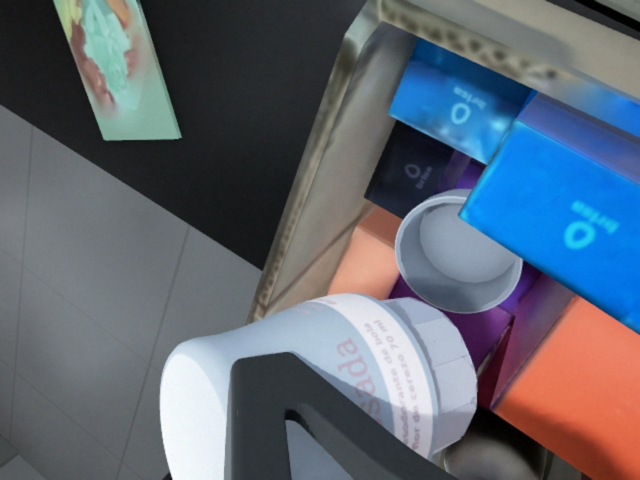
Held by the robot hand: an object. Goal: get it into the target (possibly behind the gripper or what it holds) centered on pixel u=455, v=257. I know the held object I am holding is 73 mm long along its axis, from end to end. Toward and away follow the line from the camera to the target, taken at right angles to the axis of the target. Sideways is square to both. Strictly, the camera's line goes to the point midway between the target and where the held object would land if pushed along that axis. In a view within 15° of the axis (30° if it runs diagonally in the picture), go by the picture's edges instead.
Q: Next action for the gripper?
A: Swing the object's back end 28.6 deg to the right, pivoting on its leading end. Shift the object 8.1 mm to the left and 2.0 mm toward the viewer. Then push it straight in.
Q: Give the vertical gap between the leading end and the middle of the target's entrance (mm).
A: 73.9
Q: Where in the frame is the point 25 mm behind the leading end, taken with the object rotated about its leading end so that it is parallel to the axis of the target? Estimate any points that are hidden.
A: x=386, y=423
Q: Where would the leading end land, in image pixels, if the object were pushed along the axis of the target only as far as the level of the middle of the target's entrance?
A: x=470, y=270
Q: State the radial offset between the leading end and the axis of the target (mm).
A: 8.4
